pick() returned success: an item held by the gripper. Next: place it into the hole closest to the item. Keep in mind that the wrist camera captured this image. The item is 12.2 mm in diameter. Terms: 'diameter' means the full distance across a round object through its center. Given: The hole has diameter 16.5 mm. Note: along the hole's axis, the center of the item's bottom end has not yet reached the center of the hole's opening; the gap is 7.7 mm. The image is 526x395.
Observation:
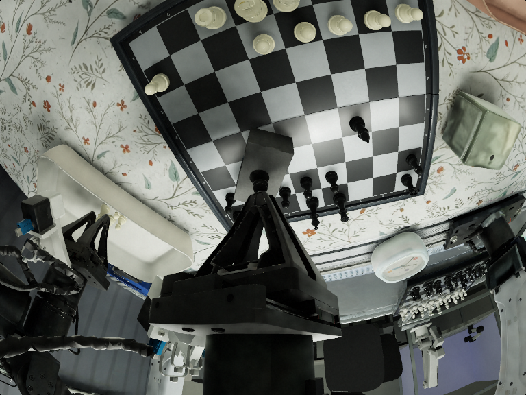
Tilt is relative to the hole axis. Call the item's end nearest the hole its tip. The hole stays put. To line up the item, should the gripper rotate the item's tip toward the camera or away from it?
Rotate the tip 9° away from the camera.
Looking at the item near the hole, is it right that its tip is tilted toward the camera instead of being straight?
Yes
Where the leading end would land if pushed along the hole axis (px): (261, 177)
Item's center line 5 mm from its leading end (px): (260, 188)
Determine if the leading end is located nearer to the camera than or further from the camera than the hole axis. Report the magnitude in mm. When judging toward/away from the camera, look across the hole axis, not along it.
0.0 mm
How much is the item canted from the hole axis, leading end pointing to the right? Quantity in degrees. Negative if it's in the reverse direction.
3
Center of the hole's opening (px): (259, 177)
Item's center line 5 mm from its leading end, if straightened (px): (260, 188)
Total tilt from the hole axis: 10°
